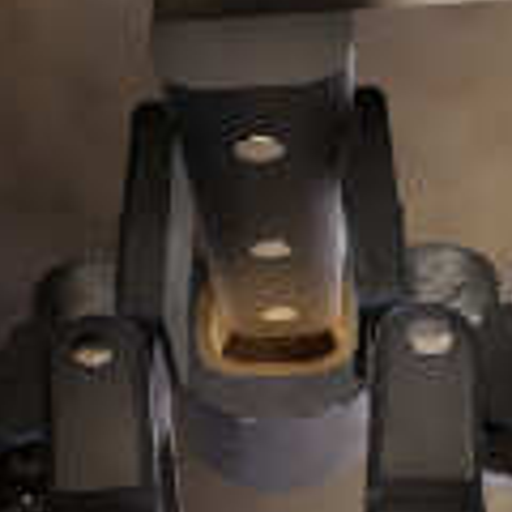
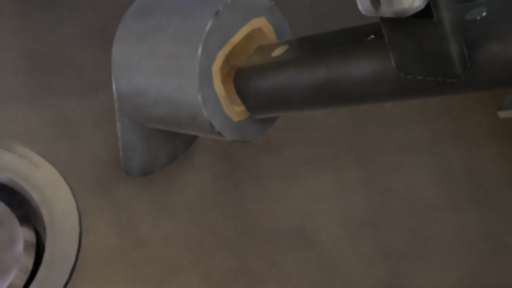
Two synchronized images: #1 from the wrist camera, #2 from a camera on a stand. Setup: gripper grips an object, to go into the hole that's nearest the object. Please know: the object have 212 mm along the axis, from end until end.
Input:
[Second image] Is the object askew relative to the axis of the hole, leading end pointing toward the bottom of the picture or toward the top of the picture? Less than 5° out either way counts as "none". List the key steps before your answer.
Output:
Leading end at x=260, y=80
50 mm back along its center line: x=364, y=63
If it were straight, that would be at x=377, y=95
The difference has a component of 29.8 px toward the top of the picture
At about 3.1 px/mm, that's 29.8 / 3.1 = 9.6 mm
Its back end leans asin(9.6 / 50) = 11° that way, so its leading end points toward the bottom of the picture
Final answer: down
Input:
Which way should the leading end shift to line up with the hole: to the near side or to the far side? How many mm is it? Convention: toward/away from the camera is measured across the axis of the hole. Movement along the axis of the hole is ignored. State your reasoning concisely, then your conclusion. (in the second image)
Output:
The second image: leading end at x=260, y=80, hole at x=249, y=68
The first image: leading end at x=281, y=294, hole at x=276, y=319
Let g be the gap along the axis, d the offset away from the second image's camera, and s the offset downward in the second image
s ≈ 3.9 mm
In the second image it looks 4.5 mm out along the axis: 0.76 g + 0.65 d = 4.5
In the first image it looks 1.6 mm across the axis (right is positive): -0.72 d + 0.7 s = 1.6
Solving: g = 4.6 mm, d = 1.6 mm
Final answer: near side, 1.6 mm
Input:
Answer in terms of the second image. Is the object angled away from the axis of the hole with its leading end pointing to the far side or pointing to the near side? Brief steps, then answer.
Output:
If it were straight, the object would be seen about 50° from end-on
It's seen about 42° from end-on
Its back end leans 50 - 42 = 8° to the near side, so its leading end points to the far side
Final answer: far side
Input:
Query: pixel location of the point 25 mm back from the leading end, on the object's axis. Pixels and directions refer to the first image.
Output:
x=276, y=258
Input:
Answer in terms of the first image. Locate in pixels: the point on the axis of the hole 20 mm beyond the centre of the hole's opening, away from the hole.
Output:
x=272, y=273
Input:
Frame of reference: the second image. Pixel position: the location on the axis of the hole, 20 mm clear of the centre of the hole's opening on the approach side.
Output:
x=292, y=73
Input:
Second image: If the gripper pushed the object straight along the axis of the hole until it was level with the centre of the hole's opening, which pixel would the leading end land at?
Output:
x=250, y=79
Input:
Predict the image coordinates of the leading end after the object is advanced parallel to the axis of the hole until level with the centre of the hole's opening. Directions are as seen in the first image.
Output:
x=282, y=304
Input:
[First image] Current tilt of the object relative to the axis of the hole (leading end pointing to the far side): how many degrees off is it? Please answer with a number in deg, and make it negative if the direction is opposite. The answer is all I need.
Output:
+14
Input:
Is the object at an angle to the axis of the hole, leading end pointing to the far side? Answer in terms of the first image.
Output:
yes
